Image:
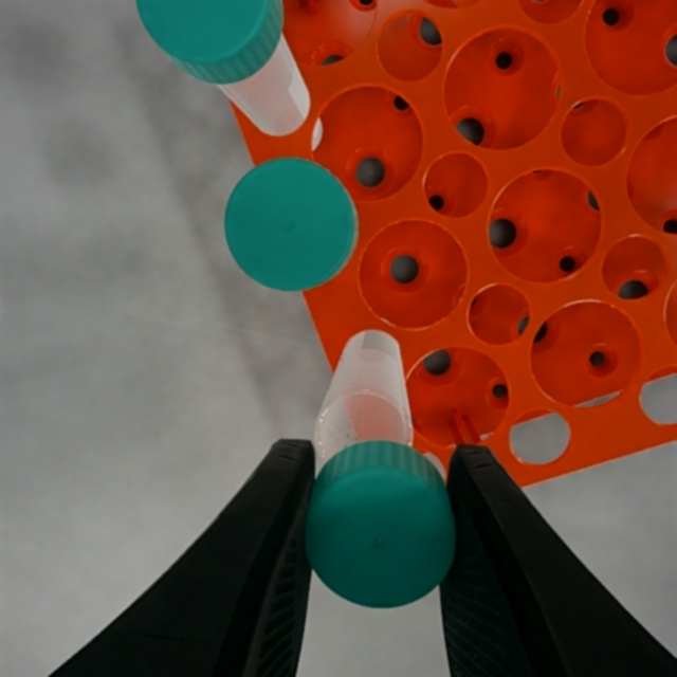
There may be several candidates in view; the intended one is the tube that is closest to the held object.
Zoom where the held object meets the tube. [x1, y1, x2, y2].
[210, 340, 500, 630]
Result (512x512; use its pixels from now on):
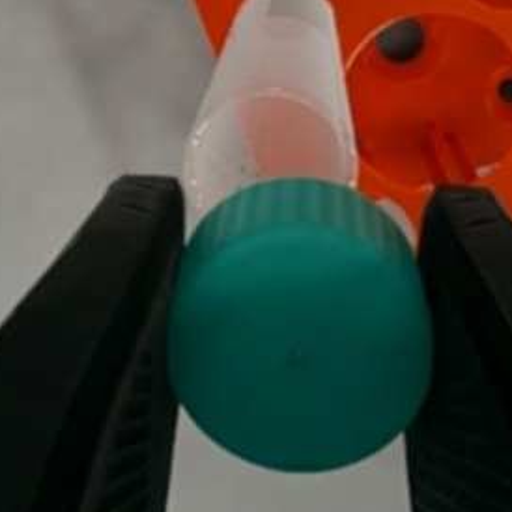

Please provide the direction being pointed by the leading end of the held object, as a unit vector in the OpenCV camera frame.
[0.08, -0.16, 0.98]

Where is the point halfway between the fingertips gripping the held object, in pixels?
(298,255)

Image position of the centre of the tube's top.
(270,169)

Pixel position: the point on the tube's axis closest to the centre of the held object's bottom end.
(267,201)

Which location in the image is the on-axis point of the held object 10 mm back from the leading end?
(297,351)

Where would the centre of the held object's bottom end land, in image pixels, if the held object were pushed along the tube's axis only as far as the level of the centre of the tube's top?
(298,251)

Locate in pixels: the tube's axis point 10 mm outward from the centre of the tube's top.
(266,208)

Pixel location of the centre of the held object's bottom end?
(298,291)

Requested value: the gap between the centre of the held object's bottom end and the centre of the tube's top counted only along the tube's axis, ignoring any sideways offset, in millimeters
8.4 mm

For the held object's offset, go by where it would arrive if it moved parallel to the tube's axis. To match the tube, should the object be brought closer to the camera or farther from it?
Closer

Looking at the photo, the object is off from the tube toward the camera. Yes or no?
No
